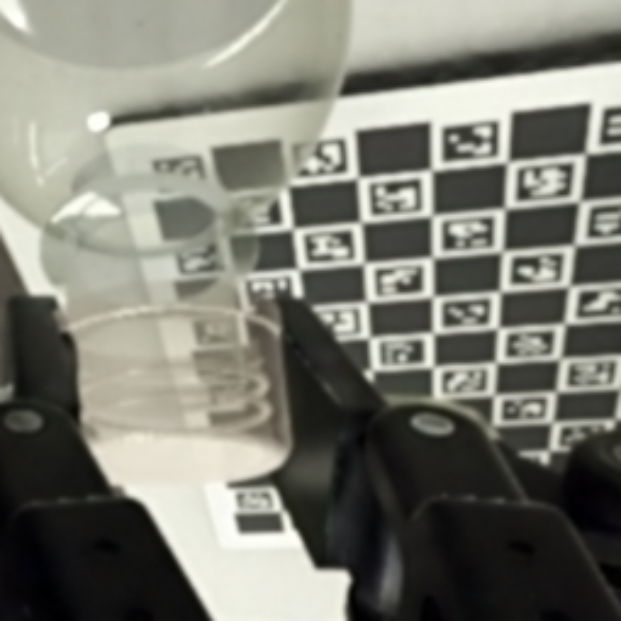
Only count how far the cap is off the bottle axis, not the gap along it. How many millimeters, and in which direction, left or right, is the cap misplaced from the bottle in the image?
1.5 mm, right
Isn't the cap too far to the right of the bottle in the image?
Yes
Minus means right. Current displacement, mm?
-1.5 mm
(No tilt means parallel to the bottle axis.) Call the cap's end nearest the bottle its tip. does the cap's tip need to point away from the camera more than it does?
yes
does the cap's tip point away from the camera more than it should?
no
